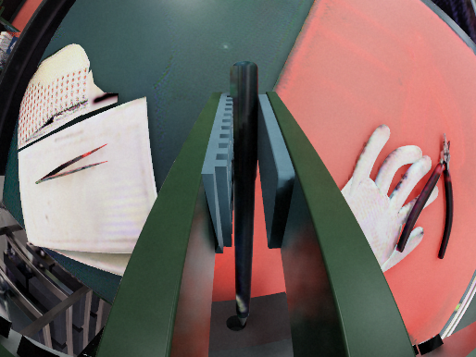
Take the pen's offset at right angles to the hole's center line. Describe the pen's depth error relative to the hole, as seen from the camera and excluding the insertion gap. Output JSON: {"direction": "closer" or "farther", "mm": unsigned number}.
{"direction": "closer", "mm": 2.8}
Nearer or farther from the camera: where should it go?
farther
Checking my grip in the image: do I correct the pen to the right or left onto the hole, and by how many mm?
Left, 4.1 mm
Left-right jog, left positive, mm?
4.1 mm
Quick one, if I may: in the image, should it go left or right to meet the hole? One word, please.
left
